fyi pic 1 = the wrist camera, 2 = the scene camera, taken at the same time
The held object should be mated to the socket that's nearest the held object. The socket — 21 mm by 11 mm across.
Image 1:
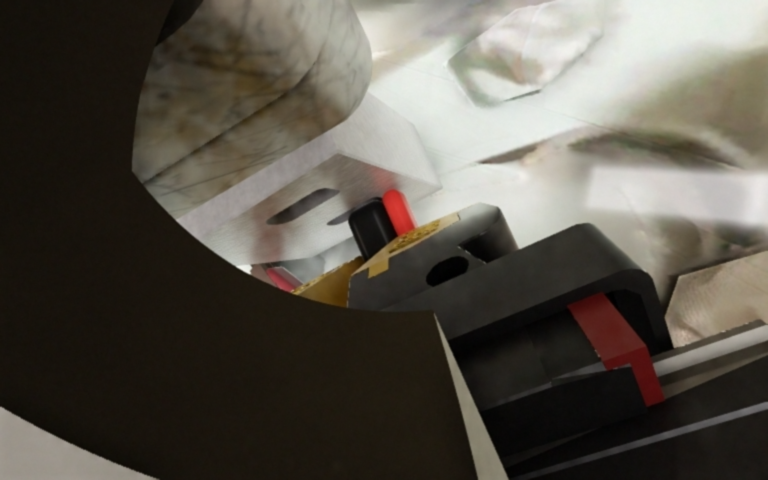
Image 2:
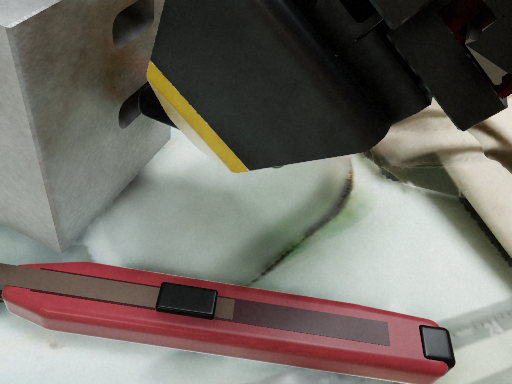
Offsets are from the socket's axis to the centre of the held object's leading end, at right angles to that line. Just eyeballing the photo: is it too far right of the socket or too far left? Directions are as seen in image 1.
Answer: It's too far right.

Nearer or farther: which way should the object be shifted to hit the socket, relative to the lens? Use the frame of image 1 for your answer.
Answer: Farther

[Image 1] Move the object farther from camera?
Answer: Yes
